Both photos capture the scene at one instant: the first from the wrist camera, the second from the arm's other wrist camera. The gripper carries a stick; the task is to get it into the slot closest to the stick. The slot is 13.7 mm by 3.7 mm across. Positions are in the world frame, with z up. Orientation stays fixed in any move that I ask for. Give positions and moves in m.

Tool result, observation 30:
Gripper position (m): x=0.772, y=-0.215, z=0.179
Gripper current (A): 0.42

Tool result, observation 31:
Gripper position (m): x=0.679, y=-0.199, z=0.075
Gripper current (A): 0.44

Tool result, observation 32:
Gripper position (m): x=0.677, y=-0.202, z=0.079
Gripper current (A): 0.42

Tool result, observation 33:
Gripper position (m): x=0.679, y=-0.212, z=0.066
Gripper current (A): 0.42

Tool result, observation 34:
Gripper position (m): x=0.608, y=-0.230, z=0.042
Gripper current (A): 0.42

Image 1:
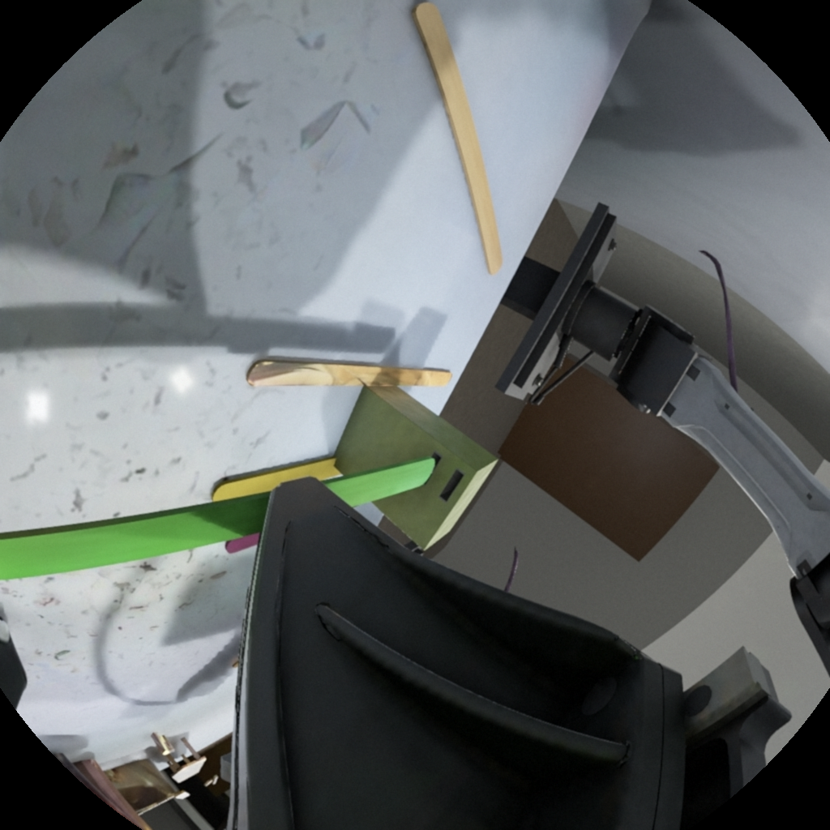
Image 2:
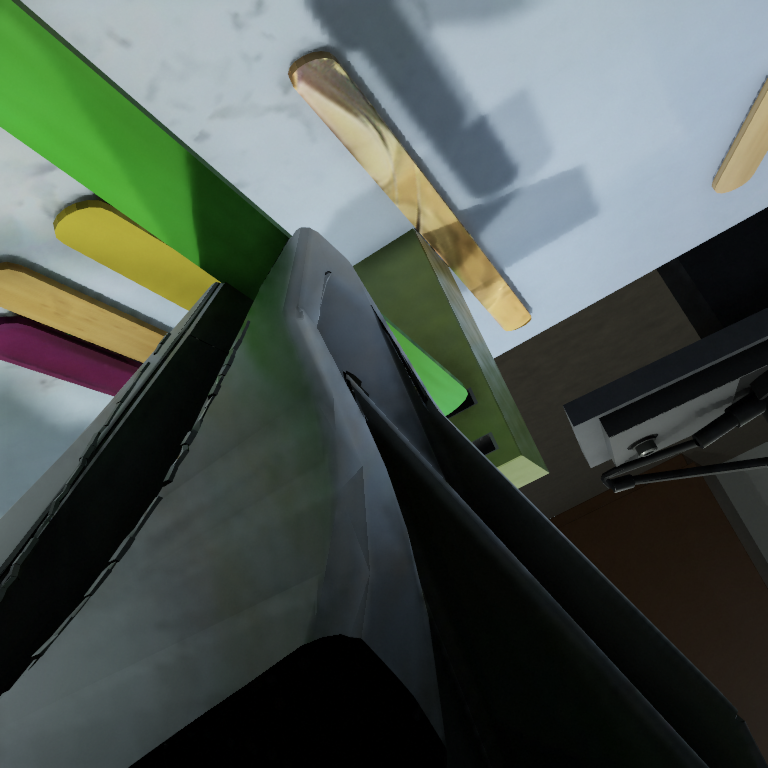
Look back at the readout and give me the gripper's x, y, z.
x=0.608, y=-0.230, z=0.042
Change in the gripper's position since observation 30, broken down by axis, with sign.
x=-0.164, y=-0.015, z=-0.137
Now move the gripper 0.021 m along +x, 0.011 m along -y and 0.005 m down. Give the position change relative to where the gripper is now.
x=0.021, y=-0.011, z=-0.005
